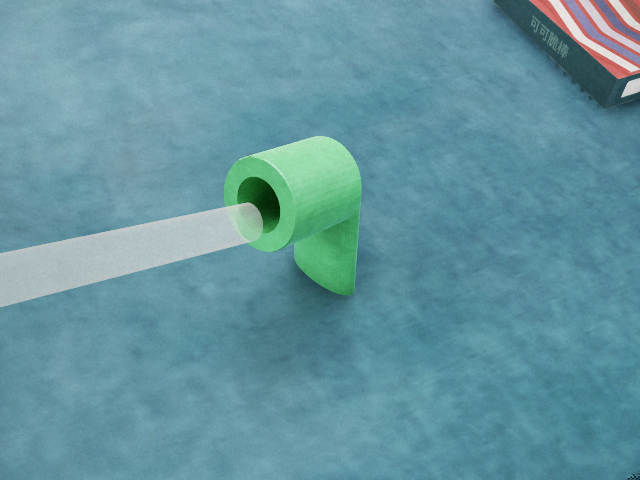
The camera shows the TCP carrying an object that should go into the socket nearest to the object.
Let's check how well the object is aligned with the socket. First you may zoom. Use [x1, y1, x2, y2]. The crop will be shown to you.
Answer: [100, 130, 300, 330]
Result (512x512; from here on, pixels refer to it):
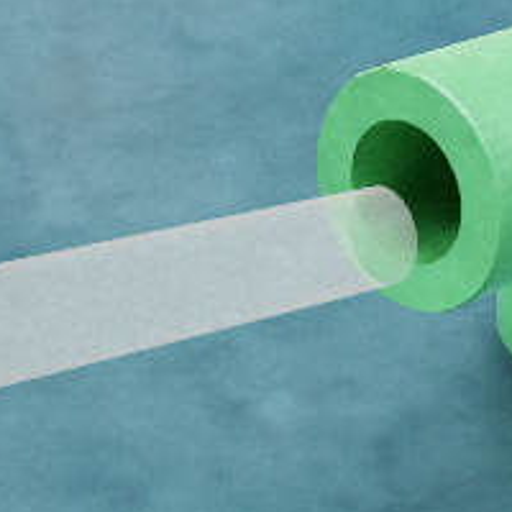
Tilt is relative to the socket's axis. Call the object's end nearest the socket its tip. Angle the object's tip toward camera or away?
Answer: away
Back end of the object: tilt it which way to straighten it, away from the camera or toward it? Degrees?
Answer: Toward the camera, 2°
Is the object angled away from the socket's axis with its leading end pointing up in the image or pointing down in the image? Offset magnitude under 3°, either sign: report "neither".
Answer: Down
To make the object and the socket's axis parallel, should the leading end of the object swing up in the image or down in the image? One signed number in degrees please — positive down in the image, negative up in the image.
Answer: -6
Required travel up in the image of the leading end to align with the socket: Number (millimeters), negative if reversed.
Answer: 3.5
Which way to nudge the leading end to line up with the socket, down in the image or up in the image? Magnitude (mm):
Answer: Up, 3.5 mm
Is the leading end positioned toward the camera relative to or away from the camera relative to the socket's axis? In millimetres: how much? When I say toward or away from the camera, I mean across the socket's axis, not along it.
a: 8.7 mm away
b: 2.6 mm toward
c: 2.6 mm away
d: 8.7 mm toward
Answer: c
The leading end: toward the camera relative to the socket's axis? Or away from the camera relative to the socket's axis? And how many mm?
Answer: Away, 2.6 mm
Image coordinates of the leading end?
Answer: (383, 235)
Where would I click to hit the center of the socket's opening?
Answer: (405, 192)
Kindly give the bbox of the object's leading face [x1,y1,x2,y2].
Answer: [350, 186, 417, 284]
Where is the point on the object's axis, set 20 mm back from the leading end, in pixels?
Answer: (235, 270)
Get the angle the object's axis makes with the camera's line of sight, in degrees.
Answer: 50°
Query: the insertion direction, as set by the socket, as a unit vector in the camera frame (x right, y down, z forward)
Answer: [0.62, -0.29, 0.73]
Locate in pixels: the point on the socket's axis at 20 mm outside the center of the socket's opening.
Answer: (269, 243)
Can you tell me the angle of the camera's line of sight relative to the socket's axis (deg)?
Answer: 47°
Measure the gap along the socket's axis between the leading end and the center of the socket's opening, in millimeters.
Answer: 3.0 mm
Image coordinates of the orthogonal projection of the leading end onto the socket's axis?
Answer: (386, 199)
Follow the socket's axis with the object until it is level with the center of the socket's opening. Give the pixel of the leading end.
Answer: (401, 228)
